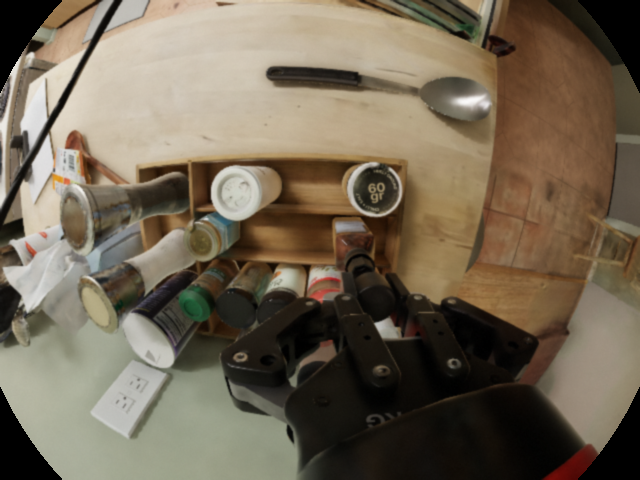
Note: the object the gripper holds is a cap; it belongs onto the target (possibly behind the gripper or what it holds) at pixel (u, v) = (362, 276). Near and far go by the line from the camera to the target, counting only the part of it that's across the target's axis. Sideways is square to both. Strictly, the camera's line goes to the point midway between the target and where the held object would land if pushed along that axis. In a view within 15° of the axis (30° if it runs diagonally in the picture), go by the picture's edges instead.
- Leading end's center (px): (369,289)
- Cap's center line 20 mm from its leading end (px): (375,305)
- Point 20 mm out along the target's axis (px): (366,288)
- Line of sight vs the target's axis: 26.5°
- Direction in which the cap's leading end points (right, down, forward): [0.02, -0.27, 0.96]
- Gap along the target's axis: 30.0 mm
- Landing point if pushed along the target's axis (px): (363,271)
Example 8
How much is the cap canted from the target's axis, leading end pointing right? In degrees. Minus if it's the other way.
-0.4
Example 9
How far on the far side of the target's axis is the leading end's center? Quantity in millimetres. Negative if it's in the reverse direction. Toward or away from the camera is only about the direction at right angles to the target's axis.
-3.8
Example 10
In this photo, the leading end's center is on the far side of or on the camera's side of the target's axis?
Camera's side
